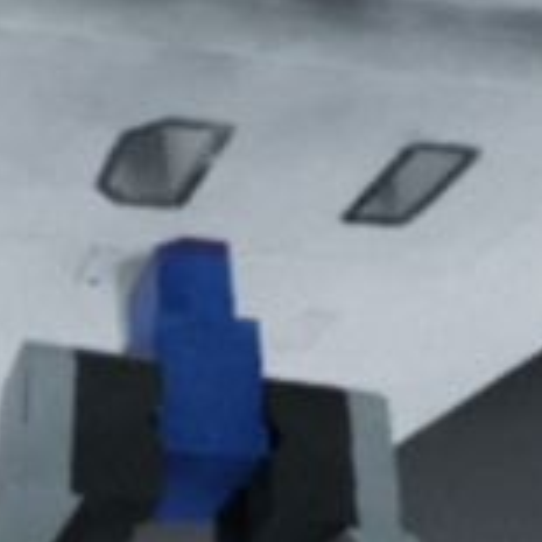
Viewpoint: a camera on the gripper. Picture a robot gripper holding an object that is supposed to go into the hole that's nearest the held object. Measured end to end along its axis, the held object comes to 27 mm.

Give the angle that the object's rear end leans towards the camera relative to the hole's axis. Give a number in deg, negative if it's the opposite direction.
5.7
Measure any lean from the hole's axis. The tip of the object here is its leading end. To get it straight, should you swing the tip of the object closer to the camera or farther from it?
closer
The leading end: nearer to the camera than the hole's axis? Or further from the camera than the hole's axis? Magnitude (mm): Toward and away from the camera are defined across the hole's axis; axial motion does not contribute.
nearer, 7.2 mm
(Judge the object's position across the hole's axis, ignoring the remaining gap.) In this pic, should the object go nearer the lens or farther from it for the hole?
Farther
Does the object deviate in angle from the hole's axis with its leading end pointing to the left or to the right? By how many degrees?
right, 0.7°
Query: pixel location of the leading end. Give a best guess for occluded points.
[172, 275]
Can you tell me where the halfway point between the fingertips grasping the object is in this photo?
[190, 379]
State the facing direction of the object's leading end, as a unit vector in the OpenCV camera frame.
[-0.08, -0.88, 0.46]
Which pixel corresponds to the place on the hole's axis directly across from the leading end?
[171, 298]
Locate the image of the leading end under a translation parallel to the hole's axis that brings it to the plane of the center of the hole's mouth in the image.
[159, 136]
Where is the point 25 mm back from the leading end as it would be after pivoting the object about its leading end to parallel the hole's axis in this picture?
[192, 476]
